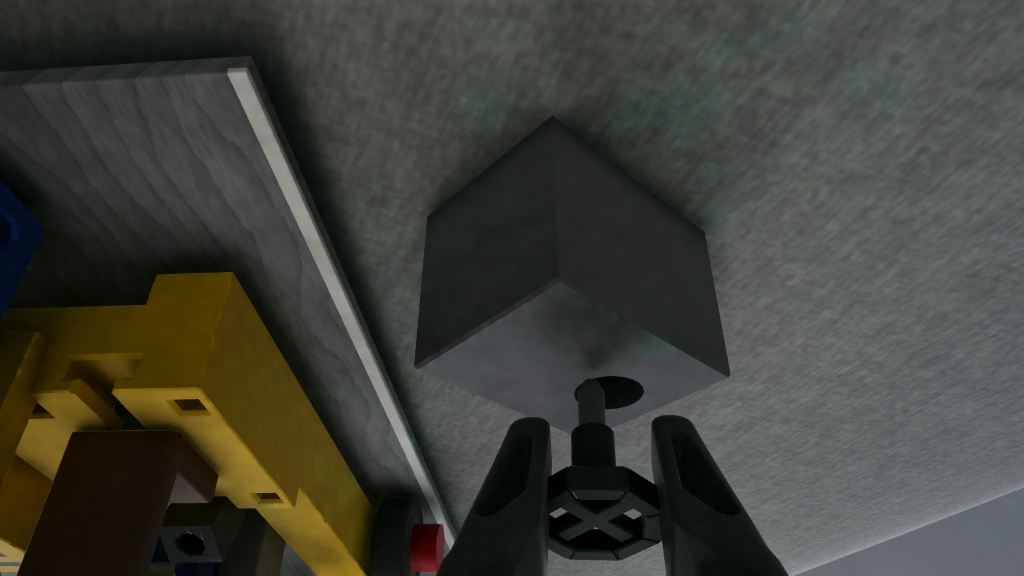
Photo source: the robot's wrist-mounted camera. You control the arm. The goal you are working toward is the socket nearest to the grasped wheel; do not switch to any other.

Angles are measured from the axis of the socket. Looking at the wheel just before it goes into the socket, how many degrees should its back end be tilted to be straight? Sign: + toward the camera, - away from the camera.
-11°
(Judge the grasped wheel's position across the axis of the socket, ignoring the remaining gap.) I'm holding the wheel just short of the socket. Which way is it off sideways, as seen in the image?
Left.
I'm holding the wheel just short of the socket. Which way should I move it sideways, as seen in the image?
Right.
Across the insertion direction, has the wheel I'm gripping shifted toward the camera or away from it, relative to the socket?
It has shifted toward the camera.
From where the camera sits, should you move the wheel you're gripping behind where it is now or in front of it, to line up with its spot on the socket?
Behind
